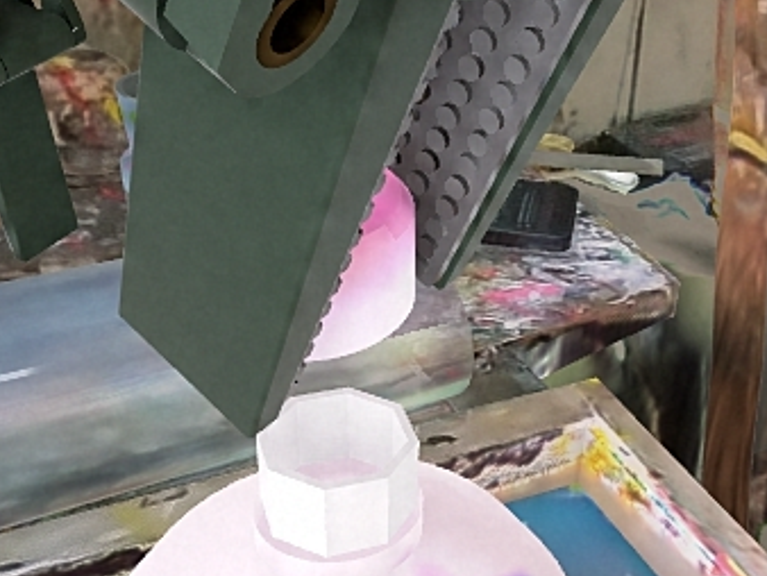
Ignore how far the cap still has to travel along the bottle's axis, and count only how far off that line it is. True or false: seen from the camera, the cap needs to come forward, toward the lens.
True
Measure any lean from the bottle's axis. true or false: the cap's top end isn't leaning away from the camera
true
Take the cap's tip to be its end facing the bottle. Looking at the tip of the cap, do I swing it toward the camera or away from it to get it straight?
Toward
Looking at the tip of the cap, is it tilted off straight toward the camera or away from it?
Away
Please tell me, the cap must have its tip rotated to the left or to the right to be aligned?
To the left.
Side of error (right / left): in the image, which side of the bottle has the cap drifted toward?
Left
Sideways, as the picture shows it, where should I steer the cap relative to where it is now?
Further right
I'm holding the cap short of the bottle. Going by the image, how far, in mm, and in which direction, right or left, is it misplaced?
2.9 mm, left
